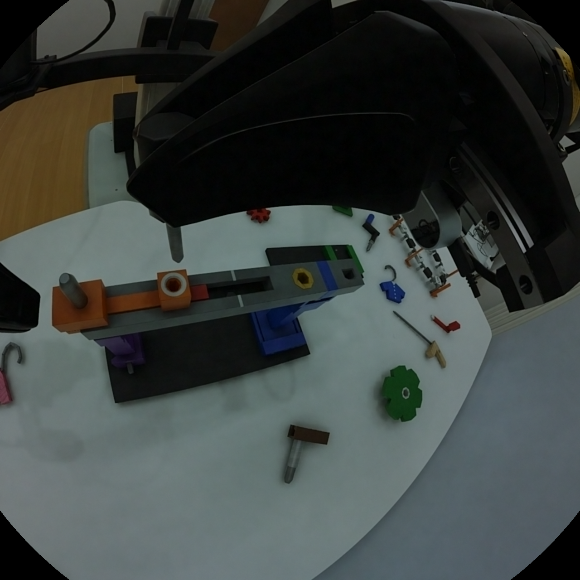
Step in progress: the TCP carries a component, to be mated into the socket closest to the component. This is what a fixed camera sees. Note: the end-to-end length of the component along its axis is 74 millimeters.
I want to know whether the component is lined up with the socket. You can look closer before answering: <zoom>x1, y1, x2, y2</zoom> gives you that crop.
<zoom>130, 200, 230, 300</zoom>
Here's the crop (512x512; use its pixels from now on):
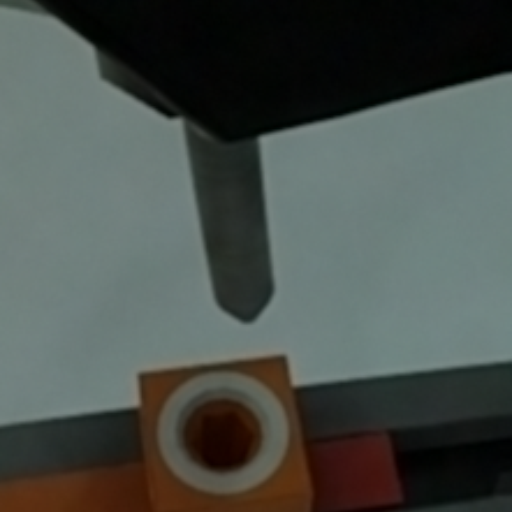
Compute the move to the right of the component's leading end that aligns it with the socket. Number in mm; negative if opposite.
-1.9
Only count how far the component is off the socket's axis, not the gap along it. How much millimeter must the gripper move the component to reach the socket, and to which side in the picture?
1.9 mm to the left
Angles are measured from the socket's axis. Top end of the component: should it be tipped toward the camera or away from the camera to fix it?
away
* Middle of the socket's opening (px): (223, 431)
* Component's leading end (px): (248, 315)
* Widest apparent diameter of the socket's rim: 87 px
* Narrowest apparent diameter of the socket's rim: 80 px
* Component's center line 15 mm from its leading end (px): (234, 229)
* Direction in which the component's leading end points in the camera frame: [-0.30, 0.40, 0.87]
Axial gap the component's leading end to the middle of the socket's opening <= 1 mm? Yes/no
No
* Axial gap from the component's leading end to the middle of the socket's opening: 24.6 mm
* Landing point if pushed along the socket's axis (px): (239, 429)
